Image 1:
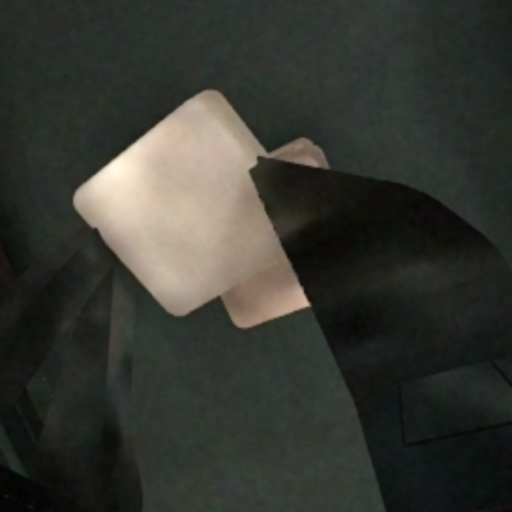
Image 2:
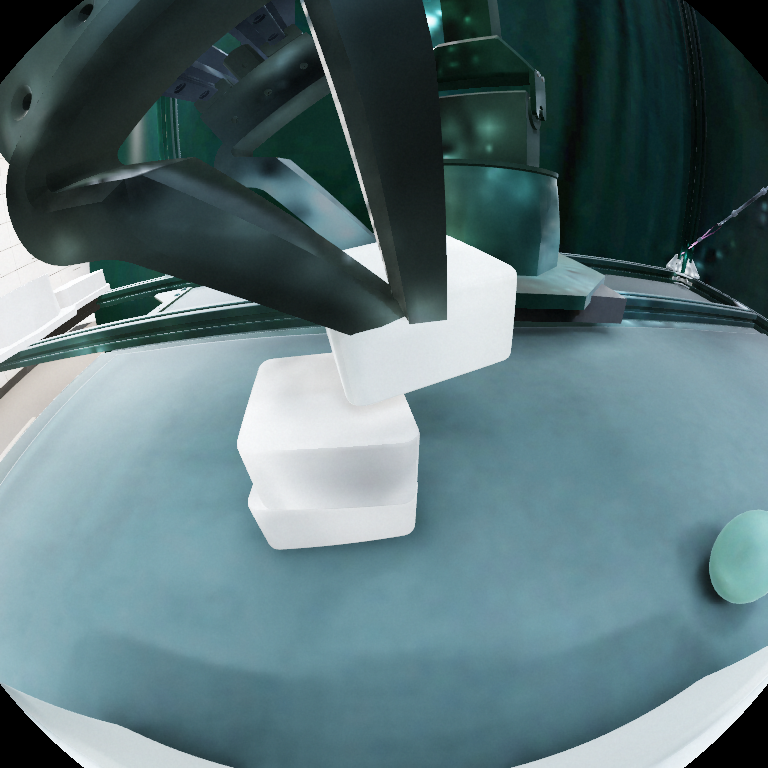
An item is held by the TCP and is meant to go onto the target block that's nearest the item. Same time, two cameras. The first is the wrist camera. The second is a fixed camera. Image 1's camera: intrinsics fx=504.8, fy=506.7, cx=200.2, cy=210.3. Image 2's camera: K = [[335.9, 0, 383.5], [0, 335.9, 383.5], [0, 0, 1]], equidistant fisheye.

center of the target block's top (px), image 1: (271, 248)
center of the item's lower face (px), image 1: (201, 192)
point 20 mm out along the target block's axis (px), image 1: (258, 275)
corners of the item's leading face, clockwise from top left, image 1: (97, 176), (212, 80), (311, 209), (193, 289)
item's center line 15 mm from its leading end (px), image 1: (191, 210)
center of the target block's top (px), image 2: (323, 389)
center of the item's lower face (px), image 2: (407, 339)
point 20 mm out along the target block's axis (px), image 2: (311, 312)
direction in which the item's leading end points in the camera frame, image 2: [0.12, 0.77, 0.63]
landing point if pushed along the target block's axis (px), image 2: (407, 363)
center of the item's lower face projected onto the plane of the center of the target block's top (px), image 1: (209, 186)
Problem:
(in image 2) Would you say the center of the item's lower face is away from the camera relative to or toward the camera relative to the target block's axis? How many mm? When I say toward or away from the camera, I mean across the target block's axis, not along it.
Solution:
9.6 mm away
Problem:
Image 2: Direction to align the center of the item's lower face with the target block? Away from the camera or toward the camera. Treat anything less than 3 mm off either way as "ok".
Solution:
toward
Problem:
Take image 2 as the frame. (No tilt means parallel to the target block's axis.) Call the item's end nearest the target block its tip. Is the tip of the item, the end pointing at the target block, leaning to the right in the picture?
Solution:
Yes
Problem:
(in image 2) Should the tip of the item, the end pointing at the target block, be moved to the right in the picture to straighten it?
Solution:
No
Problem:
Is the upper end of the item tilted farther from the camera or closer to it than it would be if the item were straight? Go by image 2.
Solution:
closer
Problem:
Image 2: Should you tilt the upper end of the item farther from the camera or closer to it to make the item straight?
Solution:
farther
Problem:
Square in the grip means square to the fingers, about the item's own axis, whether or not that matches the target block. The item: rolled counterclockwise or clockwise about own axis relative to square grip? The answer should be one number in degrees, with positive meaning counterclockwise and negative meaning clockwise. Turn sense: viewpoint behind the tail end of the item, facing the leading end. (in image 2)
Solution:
+16
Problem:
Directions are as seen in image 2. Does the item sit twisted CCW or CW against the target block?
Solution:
It sits twisted 10° CCW.
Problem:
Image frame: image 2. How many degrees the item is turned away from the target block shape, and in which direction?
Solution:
10° counterclockwise
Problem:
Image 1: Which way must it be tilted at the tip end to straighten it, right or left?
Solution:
right
